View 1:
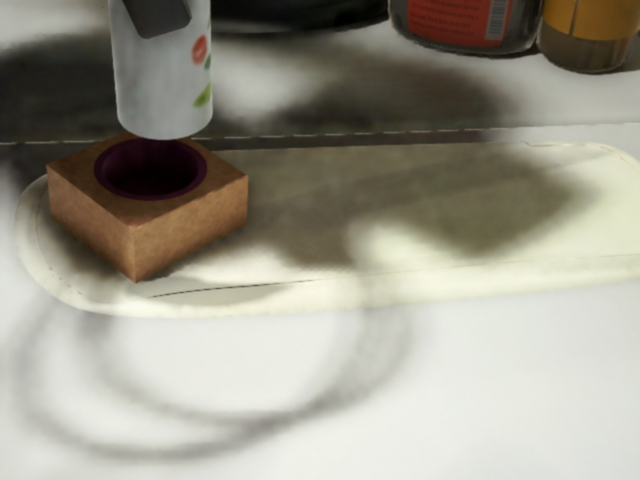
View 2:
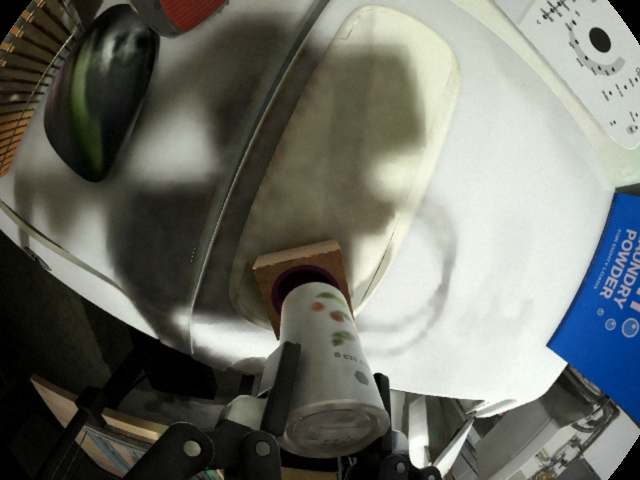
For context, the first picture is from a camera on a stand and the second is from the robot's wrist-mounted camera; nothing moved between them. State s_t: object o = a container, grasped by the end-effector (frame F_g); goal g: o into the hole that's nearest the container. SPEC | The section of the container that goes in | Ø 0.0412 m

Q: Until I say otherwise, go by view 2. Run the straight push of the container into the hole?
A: Not yet. Tilt the container's back end 3 deg toward the camera, pivoting on its leading end. Shift the container 5 mm left and 5 mm away from the camera. Then guide it straight in.
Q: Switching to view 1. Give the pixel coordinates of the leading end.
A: (165, 113)
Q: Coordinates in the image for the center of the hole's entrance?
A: (150, 167)
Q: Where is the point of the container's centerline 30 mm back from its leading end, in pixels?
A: (162, 53)
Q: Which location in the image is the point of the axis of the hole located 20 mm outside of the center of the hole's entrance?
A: (149, 130)
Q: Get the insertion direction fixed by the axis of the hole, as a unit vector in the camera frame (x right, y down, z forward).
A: [-0.07, 0.79, 0.61]
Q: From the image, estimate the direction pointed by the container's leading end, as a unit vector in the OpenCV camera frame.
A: [-0.04, 0.77, 0.64]
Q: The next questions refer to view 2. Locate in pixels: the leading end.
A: (314, 311)
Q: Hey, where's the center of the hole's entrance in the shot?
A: (305, 297)
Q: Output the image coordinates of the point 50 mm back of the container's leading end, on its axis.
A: (322, 367)
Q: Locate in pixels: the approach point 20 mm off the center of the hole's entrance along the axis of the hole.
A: (306, 310)
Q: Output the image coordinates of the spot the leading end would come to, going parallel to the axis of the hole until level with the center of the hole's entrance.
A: (312, 290)
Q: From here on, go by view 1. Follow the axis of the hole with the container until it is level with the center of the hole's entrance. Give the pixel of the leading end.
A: (166, 170)
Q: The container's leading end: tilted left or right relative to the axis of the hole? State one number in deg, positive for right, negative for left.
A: 2
